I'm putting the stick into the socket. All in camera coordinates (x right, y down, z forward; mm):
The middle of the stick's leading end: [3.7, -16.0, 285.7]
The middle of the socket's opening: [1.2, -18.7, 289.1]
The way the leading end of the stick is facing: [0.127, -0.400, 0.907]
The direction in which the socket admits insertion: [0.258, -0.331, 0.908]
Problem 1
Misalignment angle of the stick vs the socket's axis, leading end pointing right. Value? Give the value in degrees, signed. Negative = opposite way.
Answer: -8
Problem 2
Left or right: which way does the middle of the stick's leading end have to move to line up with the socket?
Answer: Left
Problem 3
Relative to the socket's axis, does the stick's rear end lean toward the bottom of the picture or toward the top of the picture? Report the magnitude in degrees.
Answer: Down, 4 degrees
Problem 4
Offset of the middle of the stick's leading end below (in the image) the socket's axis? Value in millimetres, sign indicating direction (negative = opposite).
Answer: 1
